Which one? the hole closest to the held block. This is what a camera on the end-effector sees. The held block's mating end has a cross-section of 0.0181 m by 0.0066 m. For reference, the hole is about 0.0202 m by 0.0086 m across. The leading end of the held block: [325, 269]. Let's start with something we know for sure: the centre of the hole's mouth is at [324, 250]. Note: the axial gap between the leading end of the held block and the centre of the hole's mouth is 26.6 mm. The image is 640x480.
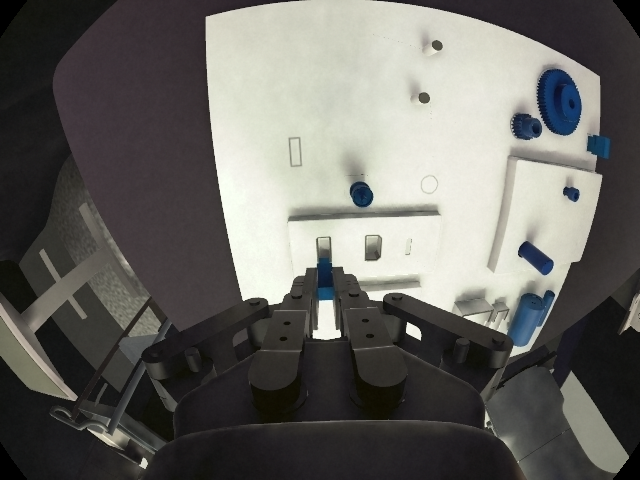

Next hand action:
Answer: It's lined up and straight, so guide it straight in.
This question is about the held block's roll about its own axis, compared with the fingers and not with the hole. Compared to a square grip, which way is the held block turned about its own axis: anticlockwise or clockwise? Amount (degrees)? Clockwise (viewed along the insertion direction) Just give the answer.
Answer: 3° anticlockwise
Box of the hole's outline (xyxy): [317, 237, 330, 262]
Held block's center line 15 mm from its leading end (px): [325, 282]
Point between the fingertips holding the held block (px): [325, 286]
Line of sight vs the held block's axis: 33°
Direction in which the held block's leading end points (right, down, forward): [-0.01, -0.45, 0.89]
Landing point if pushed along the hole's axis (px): [324, 250]
